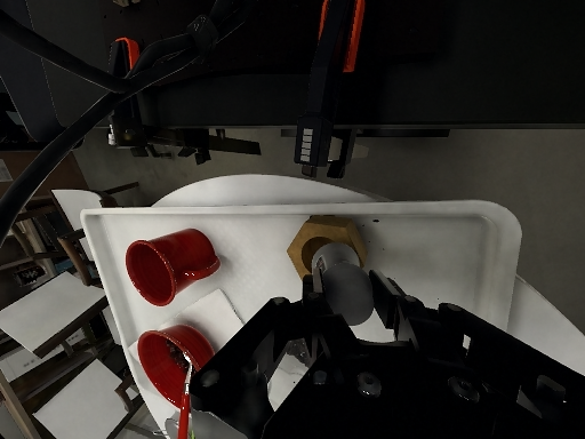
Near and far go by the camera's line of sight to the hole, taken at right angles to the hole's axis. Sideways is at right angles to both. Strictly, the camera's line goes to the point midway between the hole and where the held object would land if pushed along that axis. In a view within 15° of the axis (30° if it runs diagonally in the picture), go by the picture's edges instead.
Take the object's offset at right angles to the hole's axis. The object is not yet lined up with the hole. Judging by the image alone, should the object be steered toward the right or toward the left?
Toward the left
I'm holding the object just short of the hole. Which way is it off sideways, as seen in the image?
Right.
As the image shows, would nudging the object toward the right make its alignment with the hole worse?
Yes
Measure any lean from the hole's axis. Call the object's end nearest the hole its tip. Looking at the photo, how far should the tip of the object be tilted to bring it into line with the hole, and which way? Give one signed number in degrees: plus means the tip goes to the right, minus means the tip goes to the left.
17°
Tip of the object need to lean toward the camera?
Yes
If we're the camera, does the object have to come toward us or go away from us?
away from us
